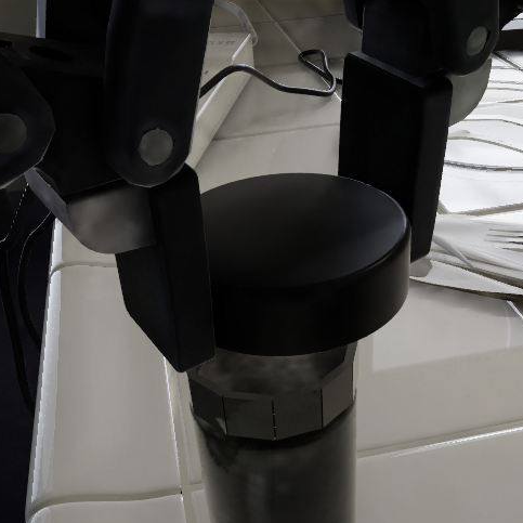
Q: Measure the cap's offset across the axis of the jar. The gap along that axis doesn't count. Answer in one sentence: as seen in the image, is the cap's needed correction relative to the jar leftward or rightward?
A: Its needed correction is leftward.

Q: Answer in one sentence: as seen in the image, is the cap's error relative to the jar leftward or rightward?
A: Its error is rightward.

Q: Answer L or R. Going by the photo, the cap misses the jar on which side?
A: R

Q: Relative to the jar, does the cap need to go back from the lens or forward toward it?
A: Back from the lens, 11.8 mm.

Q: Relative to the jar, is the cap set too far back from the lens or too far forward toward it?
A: Too far forward toward the lens, 11.8 mm.
